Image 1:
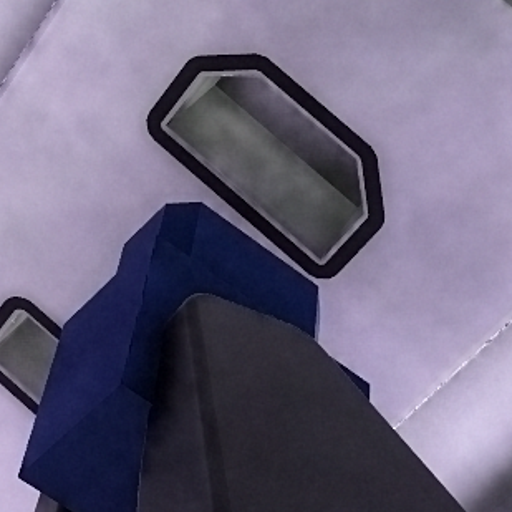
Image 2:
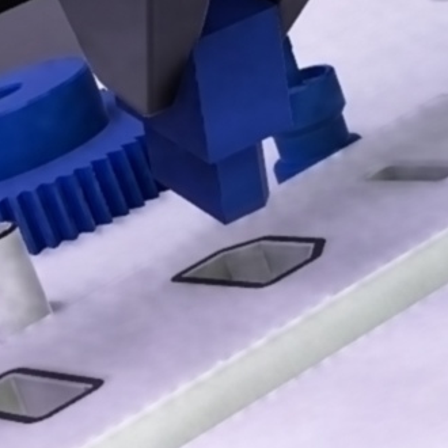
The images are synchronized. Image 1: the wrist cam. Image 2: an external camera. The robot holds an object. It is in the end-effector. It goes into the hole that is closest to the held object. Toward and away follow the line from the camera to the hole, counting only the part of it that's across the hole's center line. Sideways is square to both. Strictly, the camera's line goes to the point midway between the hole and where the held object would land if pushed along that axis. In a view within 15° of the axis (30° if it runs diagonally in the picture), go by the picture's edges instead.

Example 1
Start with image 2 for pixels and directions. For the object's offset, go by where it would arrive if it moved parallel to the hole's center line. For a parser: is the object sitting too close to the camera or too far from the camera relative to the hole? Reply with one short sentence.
It is too close to the camera.
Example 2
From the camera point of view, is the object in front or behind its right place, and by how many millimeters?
In front, 5.4 mm
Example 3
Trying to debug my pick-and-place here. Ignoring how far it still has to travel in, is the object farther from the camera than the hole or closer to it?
Closer
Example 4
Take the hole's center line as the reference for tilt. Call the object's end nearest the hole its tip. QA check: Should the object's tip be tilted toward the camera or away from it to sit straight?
The tip should be tilted 16.1° toward the camera.
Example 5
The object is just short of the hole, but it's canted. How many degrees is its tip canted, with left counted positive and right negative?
+10.0°
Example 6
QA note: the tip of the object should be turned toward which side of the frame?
Right
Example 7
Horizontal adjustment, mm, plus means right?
1.7 mm
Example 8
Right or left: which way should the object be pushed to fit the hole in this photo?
It should be pushed to the right.
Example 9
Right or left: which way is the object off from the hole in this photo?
It's off to the left.
